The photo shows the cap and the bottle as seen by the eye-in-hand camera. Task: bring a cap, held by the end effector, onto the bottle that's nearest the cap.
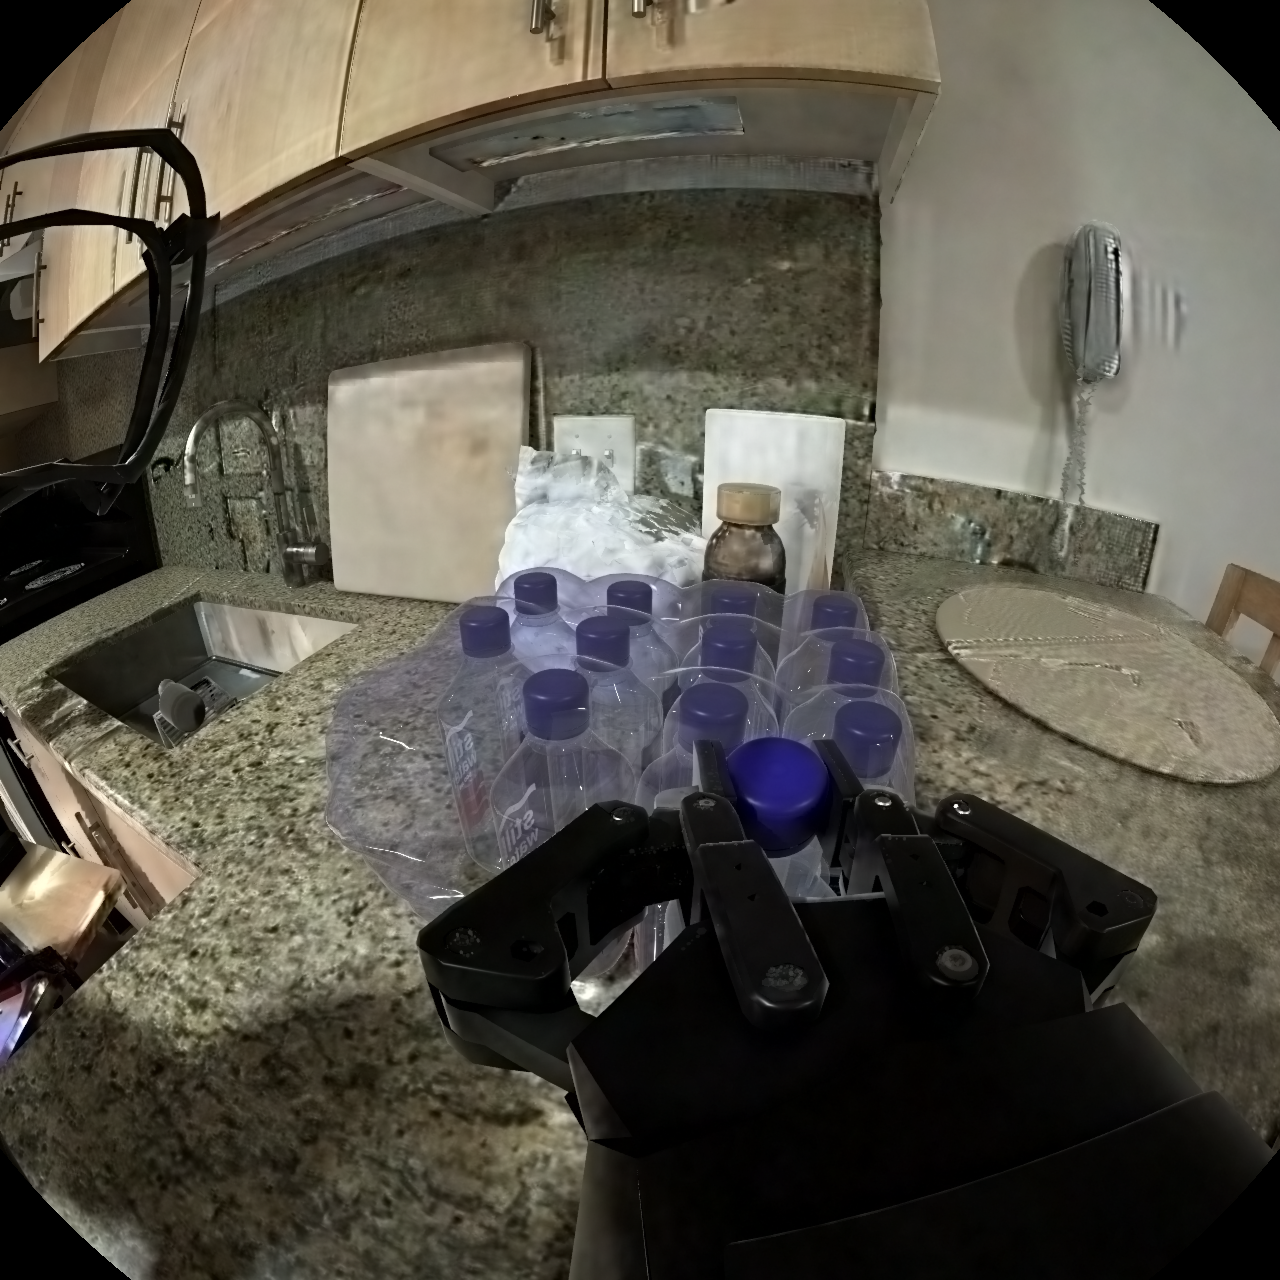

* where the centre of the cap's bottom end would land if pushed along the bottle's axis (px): (766, 829)
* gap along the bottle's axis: 5 mm
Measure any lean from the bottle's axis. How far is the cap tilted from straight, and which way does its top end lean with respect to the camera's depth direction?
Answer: 9 degrees, top end toward the camera
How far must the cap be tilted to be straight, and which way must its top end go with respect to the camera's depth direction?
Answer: 9 degrees, top end away from the camera
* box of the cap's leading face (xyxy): [718, 780, 818, 859]
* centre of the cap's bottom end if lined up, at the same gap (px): (791, 817)
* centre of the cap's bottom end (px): (768, 817)
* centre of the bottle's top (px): (789, 828)
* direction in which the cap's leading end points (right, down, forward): [0.05, 0.84, 0.55]
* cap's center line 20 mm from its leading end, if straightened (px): (778, 762)
